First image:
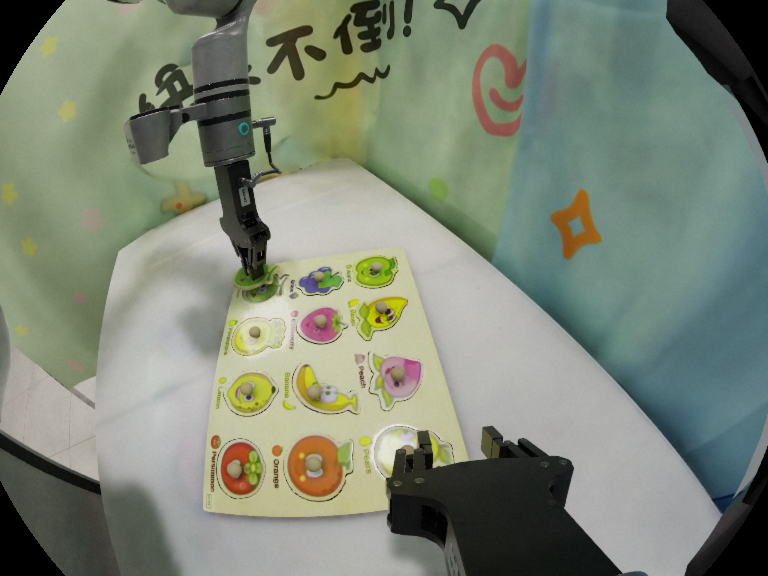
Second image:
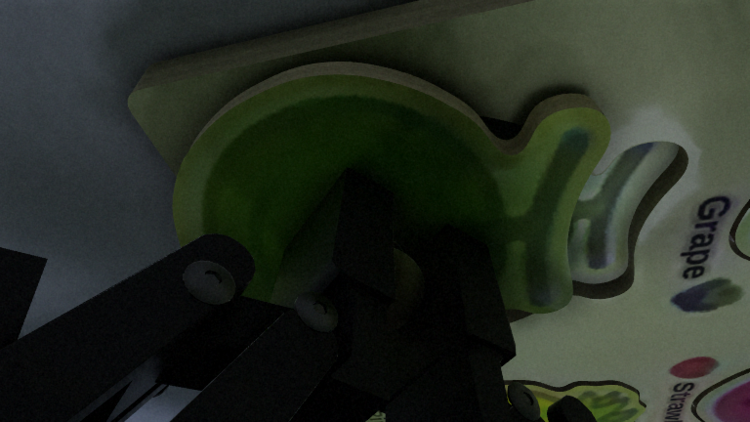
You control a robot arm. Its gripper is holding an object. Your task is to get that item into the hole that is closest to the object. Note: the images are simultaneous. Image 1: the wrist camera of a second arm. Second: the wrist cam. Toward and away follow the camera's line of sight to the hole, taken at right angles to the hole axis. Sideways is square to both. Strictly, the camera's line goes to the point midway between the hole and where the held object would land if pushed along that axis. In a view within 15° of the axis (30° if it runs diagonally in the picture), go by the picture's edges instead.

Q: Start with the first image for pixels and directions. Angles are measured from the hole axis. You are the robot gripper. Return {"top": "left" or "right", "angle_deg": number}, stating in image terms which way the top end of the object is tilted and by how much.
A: {"top": "right", "angle_deg": 5}

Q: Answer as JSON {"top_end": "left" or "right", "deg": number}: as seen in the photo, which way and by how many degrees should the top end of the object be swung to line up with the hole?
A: {"top_end": "left", "deg": 5}

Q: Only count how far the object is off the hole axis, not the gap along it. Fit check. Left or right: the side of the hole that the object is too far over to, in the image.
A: Left

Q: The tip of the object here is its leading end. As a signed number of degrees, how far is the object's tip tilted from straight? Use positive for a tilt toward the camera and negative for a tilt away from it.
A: +5°

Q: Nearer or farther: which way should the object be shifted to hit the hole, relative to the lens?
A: Nearer
